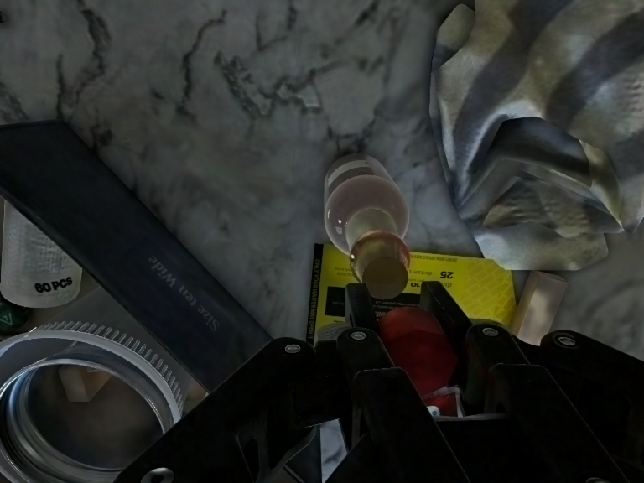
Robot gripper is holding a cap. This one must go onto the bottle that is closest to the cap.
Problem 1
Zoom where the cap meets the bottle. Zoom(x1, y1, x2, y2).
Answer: zoom(290, 230, 500, 440)
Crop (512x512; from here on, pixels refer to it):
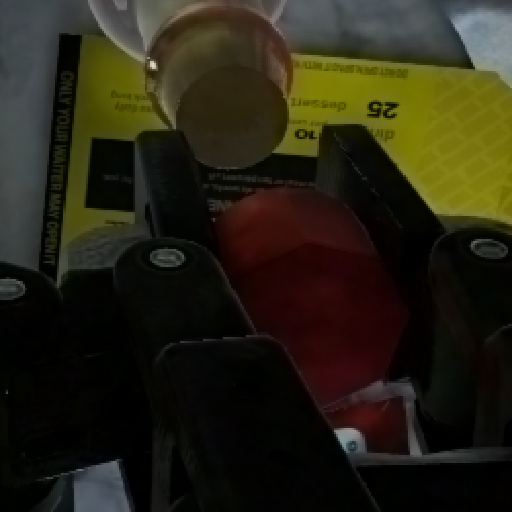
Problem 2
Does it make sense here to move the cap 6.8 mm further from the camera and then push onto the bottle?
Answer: Not yet. That move goes the wrong way. Swing the cap's rear end 4° to the left, pivoting on its leading end. Move the cap 6.8 mm nearer to the camera. Then guide it straight on.
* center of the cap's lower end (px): [283, 266]
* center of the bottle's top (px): [232, 119]
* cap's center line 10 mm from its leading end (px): [302, 307]
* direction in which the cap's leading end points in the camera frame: [-0.05, -0.32, 0.95]
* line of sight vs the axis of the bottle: 25°
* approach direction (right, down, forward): [0.01, -0.33, 0.94]
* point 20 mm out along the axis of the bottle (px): [249, 175]
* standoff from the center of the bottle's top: 34.2 mm
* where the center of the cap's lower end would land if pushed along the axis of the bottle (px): [248, 154]
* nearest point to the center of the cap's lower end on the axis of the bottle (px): [264, 224]
